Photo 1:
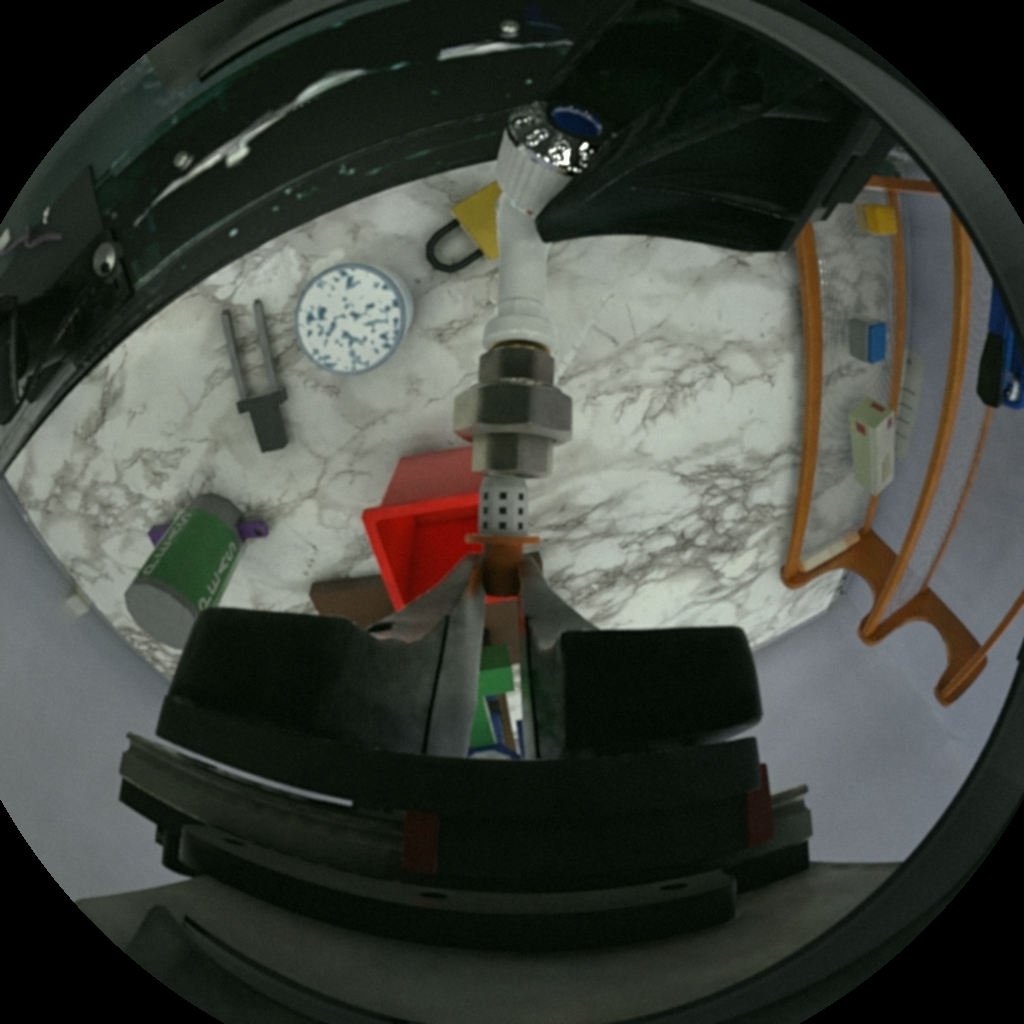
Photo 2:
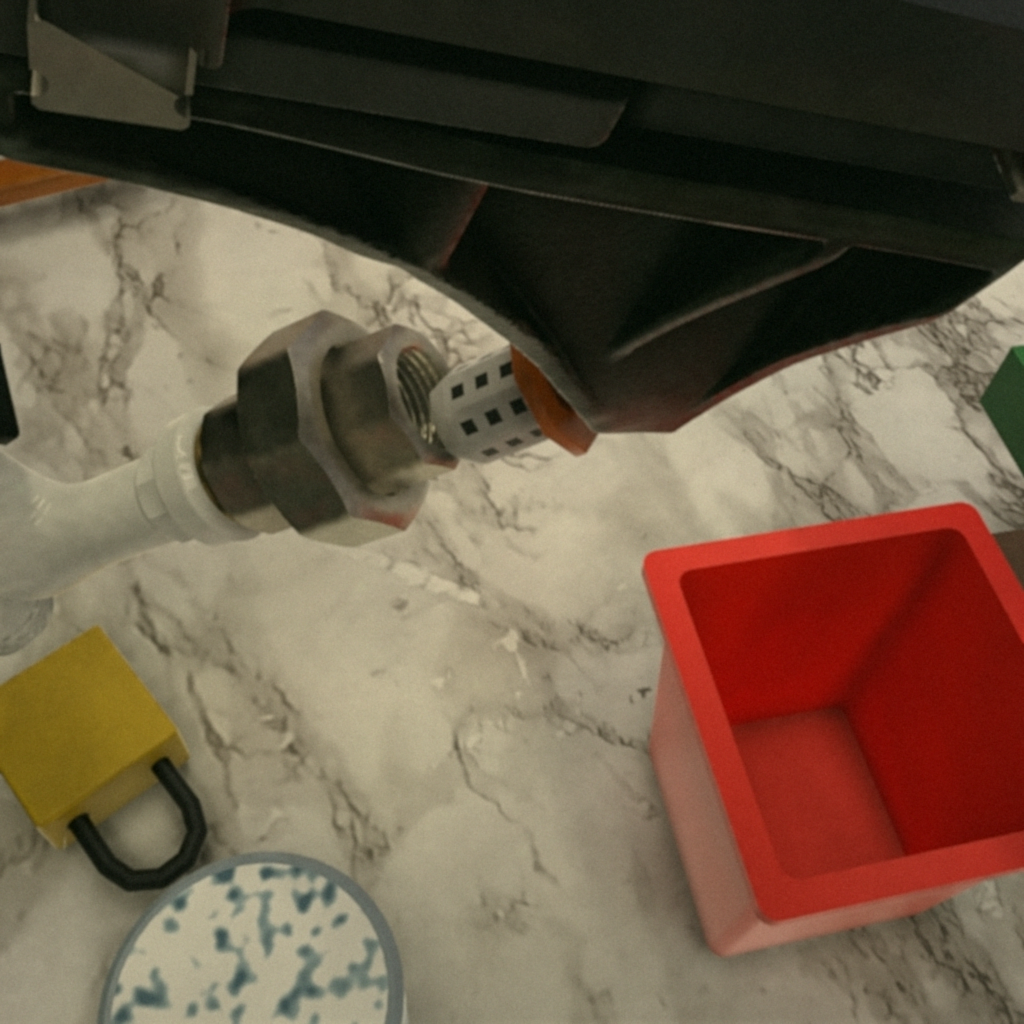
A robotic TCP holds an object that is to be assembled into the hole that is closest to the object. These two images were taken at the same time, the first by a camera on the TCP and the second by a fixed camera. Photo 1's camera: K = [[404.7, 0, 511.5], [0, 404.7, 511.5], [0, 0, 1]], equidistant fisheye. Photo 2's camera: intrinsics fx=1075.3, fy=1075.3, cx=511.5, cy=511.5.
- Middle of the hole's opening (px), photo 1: [512, 476]
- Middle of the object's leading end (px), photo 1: [504, 478]
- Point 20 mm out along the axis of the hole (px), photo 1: [510, 534]
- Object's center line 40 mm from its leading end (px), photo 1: [502, 590]
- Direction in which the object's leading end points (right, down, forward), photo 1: [0.02, -1.00, 0.05]
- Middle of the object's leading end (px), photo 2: [453, 423]
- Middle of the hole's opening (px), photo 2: [429, 395]
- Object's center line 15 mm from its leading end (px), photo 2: [523, 393]
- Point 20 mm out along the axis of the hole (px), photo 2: [528, 357]
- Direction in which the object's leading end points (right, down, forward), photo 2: [-0.83, 0.31, 0.46]
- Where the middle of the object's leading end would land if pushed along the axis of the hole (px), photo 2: [451, 424]
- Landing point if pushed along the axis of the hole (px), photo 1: [504, 477]
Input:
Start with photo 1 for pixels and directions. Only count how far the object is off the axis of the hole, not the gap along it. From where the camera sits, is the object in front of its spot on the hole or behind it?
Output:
behind
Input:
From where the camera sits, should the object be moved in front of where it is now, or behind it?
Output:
in front
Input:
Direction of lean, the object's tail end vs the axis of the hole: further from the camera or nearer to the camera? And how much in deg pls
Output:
Nearer, 3.2 degrees
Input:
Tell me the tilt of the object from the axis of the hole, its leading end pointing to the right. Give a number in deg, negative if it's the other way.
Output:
-1.1
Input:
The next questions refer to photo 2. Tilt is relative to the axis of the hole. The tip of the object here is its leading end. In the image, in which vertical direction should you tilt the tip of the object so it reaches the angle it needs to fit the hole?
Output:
Up
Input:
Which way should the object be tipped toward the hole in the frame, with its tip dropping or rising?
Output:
rising
